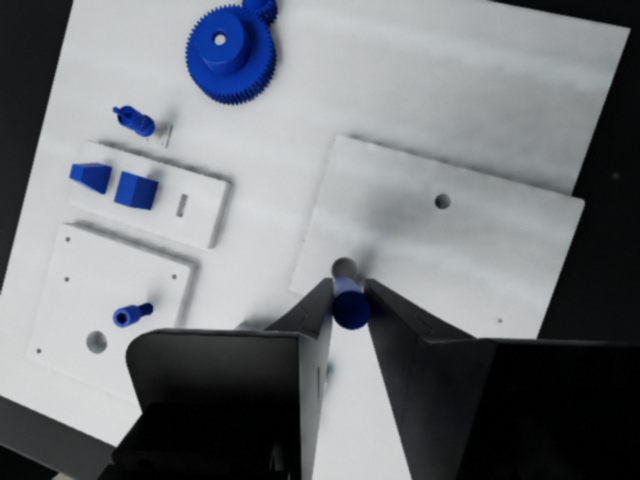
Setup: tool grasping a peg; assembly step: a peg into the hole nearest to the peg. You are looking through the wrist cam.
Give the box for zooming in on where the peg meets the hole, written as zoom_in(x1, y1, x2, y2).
zoom_in(280, 240, 380, 340)
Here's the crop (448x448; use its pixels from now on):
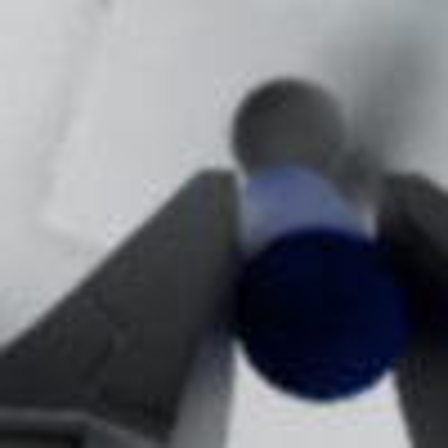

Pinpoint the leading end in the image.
(286, 221)

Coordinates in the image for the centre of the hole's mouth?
(290, 137)

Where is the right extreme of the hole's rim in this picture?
(350, 138)

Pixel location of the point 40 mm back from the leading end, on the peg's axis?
(312, 291)

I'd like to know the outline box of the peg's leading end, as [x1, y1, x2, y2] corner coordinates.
[229, 164, 343, 279]

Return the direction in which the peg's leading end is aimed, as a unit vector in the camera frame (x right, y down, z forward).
[0.04, 0.05, 1.00]

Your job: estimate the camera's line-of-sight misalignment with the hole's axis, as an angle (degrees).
8.6°

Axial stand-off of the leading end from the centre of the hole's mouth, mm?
Can't tell exactly from nearly end-on: about 0 to 5 mm. A side view would settle it.

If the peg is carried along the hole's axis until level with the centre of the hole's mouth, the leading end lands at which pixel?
(286, 219)

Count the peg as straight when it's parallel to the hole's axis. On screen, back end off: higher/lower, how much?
Higher, 3.5°

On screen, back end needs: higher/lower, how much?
Lower, 3.5°

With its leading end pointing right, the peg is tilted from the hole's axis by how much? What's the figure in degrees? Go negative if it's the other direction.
-3.3

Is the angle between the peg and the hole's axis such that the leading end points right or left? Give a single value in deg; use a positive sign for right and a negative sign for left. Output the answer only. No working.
-3.3

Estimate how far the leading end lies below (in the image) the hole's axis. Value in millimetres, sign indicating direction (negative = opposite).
+11.7

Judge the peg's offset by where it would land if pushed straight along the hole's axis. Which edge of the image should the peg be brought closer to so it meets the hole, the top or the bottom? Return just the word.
top
